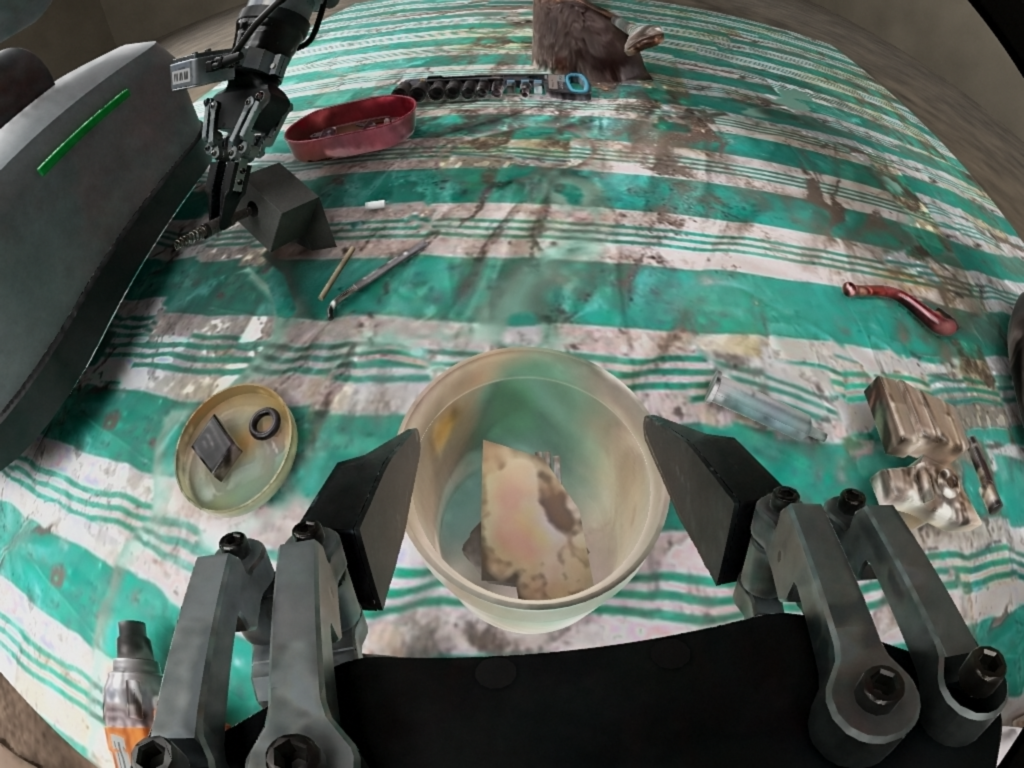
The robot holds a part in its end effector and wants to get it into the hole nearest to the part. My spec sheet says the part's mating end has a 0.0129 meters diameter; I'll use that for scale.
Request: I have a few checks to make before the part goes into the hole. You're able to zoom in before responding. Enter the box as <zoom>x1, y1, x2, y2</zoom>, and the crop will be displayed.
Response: <zoom>210, 170, 310, 270</zoom>
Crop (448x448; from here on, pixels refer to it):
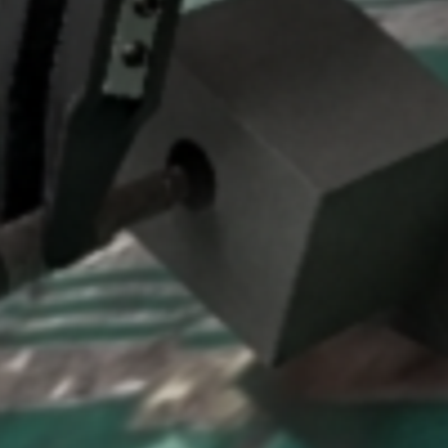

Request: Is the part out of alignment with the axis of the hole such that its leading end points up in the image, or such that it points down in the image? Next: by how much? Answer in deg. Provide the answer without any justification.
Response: Down, 1 degree

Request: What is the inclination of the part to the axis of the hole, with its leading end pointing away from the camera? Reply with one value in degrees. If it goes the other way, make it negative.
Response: +2

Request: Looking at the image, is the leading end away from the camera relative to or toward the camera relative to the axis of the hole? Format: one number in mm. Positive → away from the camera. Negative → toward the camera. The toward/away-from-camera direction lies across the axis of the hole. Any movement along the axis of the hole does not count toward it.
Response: 0

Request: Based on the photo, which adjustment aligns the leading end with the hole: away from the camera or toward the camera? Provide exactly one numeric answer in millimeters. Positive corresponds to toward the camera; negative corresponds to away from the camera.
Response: 0

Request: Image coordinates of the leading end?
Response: [179, 182]

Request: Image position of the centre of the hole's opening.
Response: [191, 176]

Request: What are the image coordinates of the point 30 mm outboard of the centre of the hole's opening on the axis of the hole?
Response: [82, 227]

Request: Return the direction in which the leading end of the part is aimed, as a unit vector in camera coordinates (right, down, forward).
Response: [0.36, -0.55, 0.75]

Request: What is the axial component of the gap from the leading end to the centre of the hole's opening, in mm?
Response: 3 mm

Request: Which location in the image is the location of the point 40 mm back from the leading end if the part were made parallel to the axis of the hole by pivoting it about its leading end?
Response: [31, 252]

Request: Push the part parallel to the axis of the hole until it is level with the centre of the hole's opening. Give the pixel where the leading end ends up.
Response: [190, 177]
